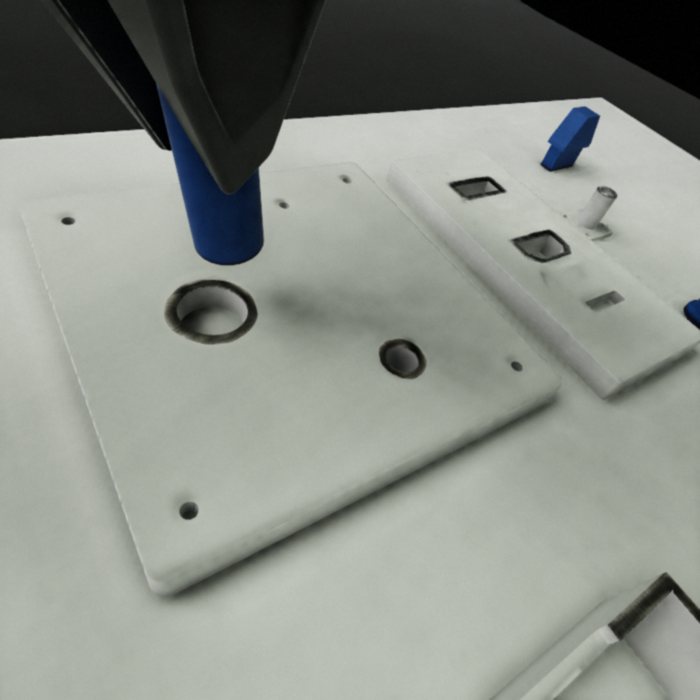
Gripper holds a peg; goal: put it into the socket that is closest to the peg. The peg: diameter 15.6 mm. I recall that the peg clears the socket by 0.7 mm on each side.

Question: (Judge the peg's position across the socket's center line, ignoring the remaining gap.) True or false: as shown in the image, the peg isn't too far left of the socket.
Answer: True
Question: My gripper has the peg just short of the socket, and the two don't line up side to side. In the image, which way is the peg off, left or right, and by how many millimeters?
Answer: Right, 3 mm
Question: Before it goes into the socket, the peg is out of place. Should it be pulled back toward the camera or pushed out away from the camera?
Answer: Pulled back
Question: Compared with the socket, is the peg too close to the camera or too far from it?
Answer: Too far
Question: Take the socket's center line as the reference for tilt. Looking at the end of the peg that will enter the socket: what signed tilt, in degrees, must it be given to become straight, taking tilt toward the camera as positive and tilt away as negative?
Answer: 6°
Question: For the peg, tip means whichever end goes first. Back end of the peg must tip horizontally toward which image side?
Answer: Right
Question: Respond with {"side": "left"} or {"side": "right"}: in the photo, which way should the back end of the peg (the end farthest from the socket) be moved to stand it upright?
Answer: {"side": "right"}
